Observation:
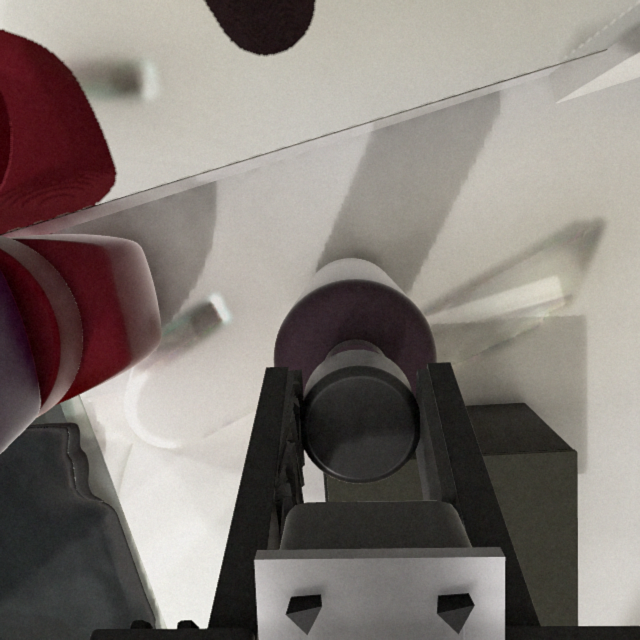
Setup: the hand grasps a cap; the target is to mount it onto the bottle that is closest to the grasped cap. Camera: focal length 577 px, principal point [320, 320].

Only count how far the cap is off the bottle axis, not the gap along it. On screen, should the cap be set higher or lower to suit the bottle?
lower
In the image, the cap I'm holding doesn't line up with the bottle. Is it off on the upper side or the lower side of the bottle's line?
upper
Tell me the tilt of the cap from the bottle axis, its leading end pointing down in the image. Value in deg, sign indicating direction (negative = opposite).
0
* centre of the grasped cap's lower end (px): [357, 402]
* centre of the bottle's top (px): [356, 379]
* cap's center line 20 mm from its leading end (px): [359, 424]
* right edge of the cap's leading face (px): [412, 403]
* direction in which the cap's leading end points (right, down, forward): [0.04, -0.16, 0.99]
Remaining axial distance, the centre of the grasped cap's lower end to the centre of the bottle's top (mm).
Can't tell exactly when looking along the axis: about 24 to 47 mm. A side view would help.
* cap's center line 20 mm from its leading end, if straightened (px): [359, 423]
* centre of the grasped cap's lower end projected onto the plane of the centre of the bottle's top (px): [355, 374]
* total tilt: 0°
